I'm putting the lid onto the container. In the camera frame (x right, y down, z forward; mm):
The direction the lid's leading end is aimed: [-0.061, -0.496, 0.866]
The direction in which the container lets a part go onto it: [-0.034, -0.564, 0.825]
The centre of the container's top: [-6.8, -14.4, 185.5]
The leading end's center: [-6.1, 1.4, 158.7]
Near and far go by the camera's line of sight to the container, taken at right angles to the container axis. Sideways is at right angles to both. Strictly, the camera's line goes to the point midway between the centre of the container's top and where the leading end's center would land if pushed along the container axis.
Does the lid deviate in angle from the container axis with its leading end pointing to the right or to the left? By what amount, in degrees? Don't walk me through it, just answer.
left, 1°

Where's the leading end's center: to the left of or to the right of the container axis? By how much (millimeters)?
left, 0.4 mm

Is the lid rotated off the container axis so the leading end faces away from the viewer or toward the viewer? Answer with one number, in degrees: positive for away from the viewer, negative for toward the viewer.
5

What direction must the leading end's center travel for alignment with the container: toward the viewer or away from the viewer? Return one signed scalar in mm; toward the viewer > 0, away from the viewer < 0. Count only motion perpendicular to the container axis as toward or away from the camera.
-2.1
